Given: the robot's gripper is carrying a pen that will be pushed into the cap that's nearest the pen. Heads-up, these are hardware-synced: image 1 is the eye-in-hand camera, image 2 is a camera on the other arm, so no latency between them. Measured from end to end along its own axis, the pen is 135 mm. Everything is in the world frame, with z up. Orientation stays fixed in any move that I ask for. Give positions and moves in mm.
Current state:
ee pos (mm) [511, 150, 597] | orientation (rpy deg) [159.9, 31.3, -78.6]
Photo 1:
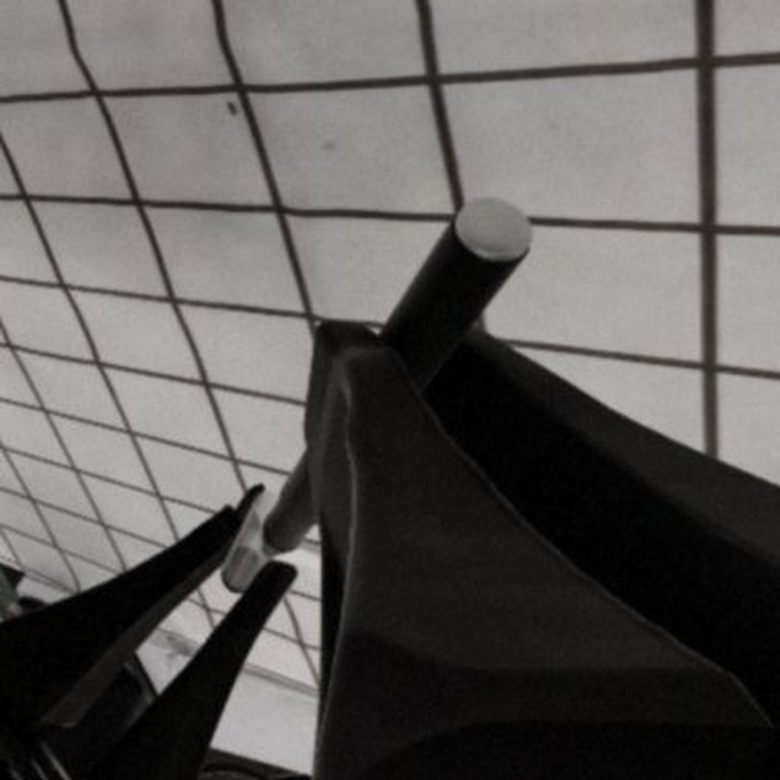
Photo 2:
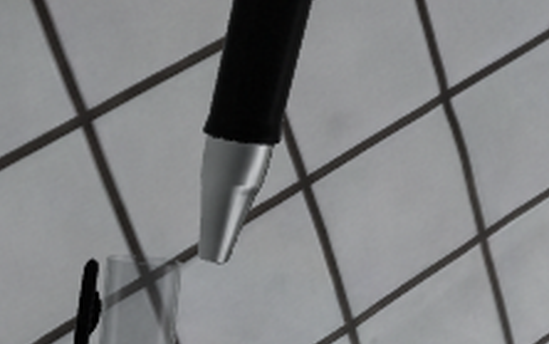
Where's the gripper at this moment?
[511, 150, 597]
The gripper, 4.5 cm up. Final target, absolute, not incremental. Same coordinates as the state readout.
[511, 150, 642]
